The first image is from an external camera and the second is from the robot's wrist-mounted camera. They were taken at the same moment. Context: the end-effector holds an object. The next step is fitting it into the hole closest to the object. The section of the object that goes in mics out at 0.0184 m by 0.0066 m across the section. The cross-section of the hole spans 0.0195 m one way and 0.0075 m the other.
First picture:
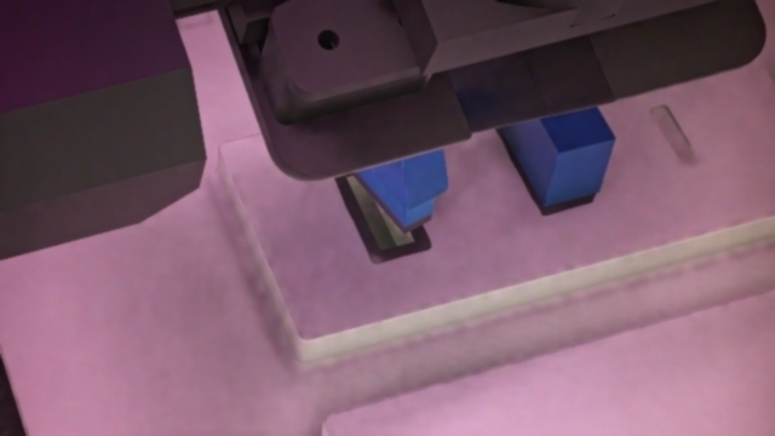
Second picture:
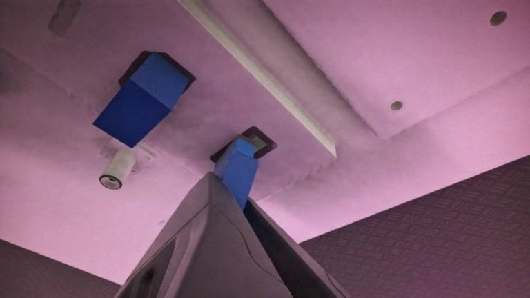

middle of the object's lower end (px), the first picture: (389, 195)
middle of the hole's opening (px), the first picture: (380, 207)
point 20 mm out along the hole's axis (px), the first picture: (390, 140)
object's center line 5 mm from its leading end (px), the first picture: (392, 178)
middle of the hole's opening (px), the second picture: (242, 152)
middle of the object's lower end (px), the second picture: (234, 153)
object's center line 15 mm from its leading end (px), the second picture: (227, 185)
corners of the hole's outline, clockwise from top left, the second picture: (217, 158), (253, 133), (268, 145), (231, 169)
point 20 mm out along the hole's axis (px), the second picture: (233, 196)
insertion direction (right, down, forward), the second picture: [0.07, -0.67, 0.74]
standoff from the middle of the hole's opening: 1.5 mm
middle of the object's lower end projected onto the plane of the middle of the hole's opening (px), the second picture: (235, 150)
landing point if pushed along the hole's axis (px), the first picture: (389, 199)
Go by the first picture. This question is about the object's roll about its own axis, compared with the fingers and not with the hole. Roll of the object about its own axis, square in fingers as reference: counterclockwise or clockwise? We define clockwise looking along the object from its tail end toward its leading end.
counterclockwise
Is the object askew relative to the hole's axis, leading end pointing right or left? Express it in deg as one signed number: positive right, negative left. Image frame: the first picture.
0
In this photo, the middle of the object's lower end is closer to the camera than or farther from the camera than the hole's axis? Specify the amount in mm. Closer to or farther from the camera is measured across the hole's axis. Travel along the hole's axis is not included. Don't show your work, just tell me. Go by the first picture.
farther, 2.2 mm
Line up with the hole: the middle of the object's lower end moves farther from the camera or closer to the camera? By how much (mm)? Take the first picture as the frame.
closer, 2.2 mm
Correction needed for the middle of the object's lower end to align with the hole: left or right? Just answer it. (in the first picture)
left
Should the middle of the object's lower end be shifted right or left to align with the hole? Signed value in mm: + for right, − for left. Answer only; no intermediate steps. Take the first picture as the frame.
-1.5
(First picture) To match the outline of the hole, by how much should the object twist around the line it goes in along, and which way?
Clockwise, 15°.
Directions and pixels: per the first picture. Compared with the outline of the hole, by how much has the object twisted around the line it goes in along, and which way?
Anticlockwise, 15°.
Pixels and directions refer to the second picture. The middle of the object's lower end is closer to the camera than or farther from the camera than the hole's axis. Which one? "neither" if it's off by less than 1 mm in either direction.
neither
